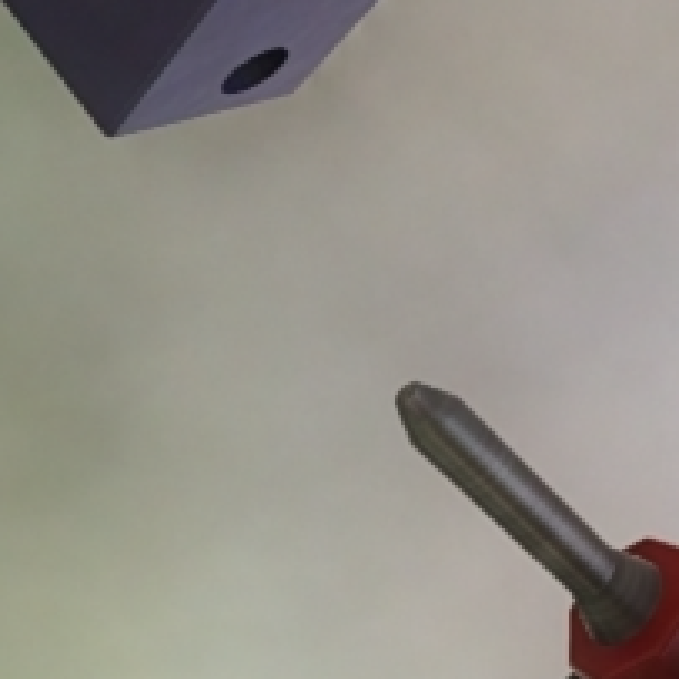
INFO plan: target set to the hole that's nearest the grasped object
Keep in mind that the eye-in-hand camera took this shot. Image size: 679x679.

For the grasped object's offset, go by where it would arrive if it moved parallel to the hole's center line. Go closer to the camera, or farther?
Farther.
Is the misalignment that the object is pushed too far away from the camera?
No
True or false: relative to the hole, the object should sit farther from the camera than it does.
True
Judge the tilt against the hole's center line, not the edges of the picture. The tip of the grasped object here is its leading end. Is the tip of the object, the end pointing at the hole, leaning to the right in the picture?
No
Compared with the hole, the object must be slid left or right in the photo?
Right
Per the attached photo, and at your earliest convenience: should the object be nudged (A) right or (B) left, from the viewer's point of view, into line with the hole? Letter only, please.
A
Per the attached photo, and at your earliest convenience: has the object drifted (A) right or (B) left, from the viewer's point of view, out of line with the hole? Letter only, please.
B
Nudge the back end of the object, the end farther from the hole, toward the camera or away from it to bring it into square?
Toward the camera
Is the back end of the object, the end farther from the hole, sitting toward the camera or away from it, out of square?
Away from it
